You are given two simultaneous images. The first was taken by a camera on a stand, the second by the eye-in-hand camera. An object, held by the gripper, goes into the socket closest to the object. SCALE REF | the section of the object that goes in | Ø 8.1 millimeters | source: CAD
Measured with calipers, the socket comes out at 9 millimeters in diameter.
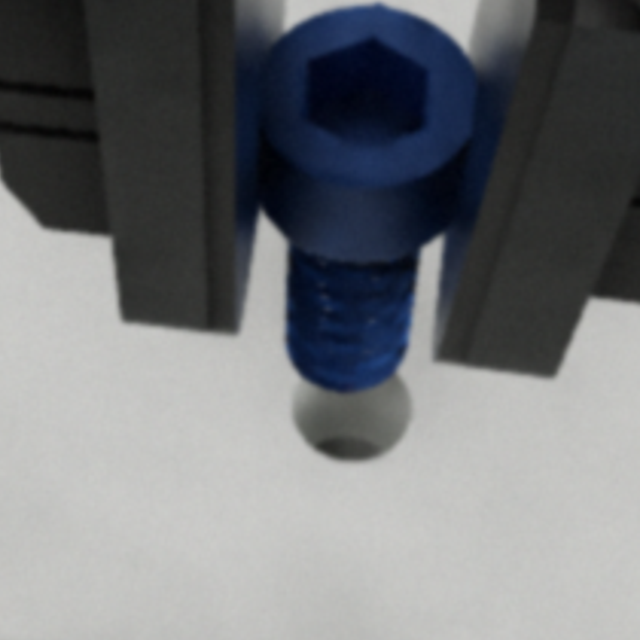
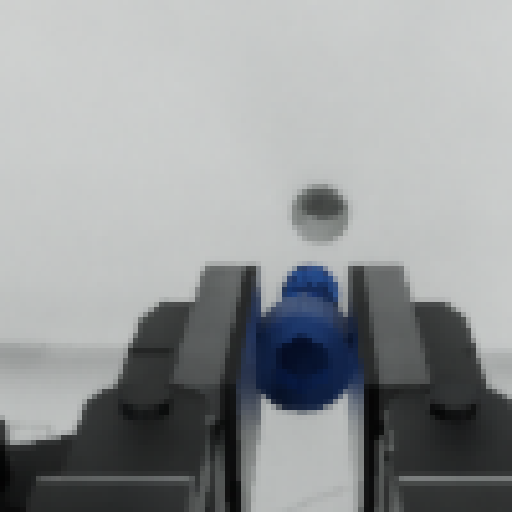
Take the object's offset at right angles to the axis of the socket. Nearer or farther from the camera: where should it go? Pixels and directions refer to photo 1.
farther
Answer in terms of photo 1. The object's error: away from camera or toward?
Toward the camera.
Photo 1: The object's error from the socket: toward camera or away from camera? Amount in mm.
Toward camera, 5.7 mm.
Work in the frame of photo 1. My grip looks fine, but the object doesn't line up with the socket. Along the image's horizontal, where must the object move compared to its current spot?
To the right of it.
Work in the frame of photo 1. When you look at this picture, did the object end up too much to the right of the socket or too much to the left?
left
